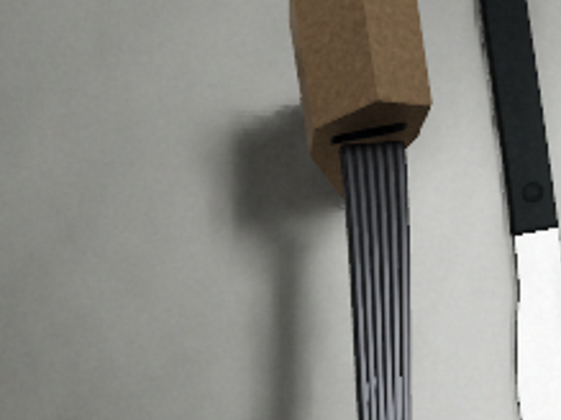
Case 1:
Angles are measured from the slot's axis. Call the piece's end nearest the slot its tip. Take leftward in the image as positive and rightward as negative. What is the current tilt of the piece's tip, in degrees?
-6°
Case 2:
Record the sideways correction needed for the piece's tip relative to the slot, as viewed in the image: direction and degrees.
Left, 6°
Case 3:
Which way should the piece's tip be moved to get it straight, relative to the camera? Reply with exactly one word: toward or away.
toward
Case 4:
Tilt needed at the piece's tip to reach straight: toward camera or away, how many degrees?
Toward, 8°
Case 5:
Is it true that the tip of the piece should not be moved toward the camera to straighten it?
No
